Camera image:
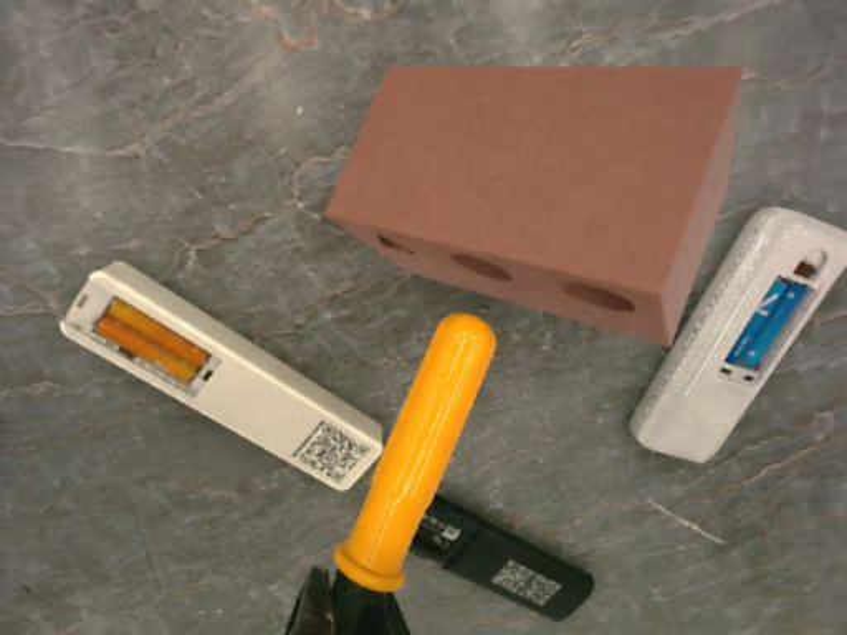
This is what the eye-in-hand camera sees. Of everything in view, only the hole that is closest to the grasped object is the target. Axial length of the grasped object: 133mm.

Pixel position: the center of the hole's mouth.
(481, 267)

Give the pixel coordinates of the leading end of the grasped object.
(475, 317)

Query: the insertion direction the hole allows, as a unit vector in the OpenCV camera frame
[0.37, -0.92, 0.08]

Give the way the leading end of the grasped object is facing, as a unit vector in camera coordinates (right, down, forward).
[0.40, -0.91, 0.10]

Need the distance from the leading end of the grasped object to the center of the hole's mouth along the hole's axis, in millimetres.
13.1 mm

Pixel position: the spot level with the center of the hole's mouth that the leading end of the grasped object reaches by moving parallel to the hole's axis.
(492, 273)

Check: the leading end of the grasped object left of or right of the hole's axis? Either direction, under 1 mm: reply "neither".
Right

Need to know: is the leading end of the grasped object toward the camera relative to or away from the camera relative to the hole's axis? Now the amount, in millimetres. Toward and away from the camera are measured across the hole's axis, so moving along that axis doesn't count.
Away, 2.1 mm

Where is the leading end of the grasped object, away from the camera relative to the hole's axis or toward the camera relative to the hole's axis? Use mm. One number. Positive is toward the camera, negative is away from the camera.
-2.1

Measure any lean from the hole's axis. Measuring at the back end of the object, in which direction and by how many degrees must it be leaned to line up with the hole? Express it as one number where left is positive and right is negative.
-1.6°

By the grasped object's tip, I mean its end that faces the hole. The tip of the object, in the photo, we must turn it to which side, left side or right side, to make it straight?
left
